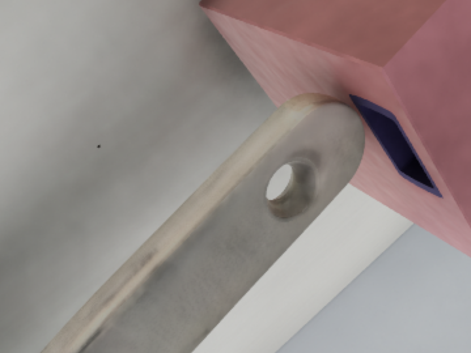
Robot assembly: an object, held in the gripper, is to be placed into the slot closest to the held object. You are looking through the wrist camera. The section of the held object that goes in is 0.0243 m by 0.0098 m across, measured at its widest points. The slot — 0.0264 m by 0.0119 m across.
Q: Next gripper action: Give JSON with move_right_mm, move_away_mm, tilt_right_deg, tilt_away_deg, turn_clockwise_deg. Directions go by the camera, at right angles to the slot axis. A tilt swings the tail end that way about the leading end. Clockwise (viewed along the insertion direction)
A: {"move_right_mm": 13.9, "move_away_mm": -0.8, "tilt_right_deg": 0, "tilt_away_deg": 4, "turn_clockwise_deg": 1}
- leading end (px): [348, 110]
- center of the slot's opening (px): [397, 147]
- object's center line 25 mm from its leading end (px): [275, 187]
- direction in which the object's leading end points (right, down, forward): [0.68, -0.70, 0.19]
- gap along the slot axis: 0.8 mm
